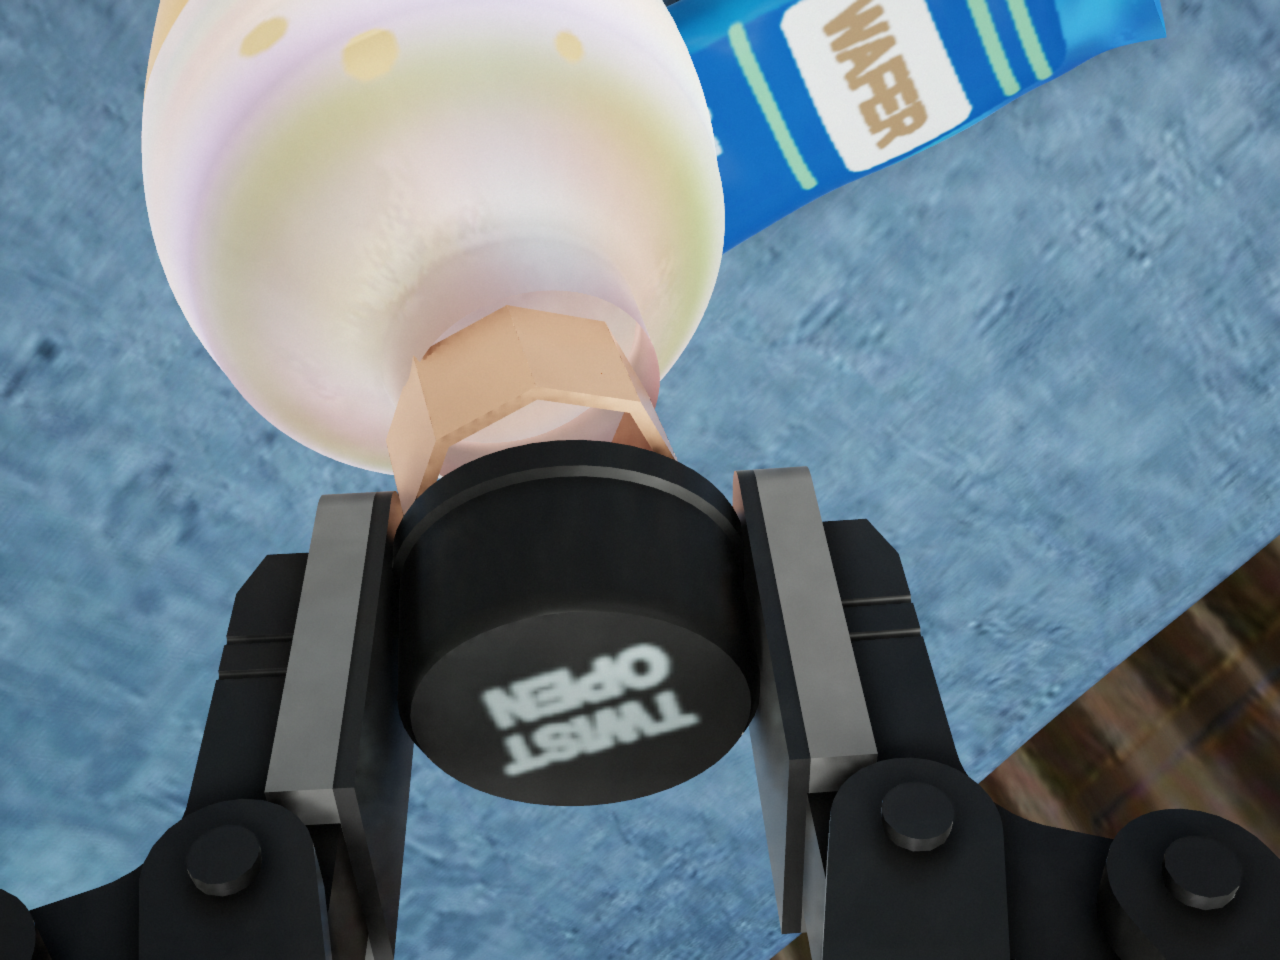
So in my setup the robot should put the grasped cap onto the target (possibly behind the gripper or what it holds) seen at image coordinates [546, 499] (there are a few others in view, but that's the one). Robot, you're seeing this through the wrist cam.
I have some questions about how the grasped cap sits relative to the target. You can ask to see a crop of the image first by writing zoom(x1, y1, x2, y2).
zoom(310, 260, 860, 810)
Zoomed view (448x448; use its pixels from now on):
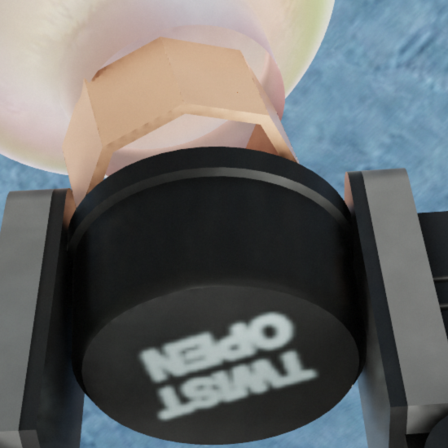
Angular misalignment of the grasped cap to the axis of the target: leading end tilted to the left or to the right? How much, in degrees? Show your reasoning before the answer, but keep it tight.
Leading end at [211, 247]
10 mm back along its center line: [214, 317]
If it were straight, that would be at [232, 308]
The difference has a component of 19.9 px to the left
At about 9.25 px/mm, that's 19.9 / 9.25 = 2.2 mm
Its rear end leans asin(2.2 / 10) = 13° that way, so its leading end points to the right
Answer: right, 13°
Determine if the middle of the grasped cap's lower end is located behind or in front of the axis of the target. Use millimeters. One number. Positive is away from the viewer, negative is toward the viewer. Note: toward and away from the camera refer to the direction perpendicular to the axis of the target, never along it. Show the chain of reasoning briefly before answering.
Leading end at [211, 247], target at [192, 195]
Gap along the axis ≈ 9.3 mm
Pushed straight on, it lands at [194, 195]
Its miss has a component of 0.6 px away from the viewer
Scale that way ≈ 6.19 px/mm
Offset = 0.6 / 6.19 = 0.1 mm
Answer: 0.1
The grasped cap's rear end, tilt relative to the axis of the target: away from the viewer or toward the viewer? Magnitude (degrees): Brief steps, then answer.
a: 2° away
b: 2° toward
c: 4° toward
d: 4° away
Leading end at [211, 247]
10 mm back along its center line: [214, 317]
If it were straight, that would be at [232, 308]
The difference has a component of 4.3 px away from the viewer
At about 6.22 px/mm, that's 4.3 / 6.22 = 0.7 mm
Its rear end leans asin(0.7 / 10) = 4° that way, so its leading end points toward the viewer
Answer: d
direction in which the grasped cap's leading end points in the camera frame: [-0.06, -0.73, 0.68]
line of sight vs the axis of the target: 42°
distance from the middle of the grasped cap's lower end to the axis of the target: 0.2 mm
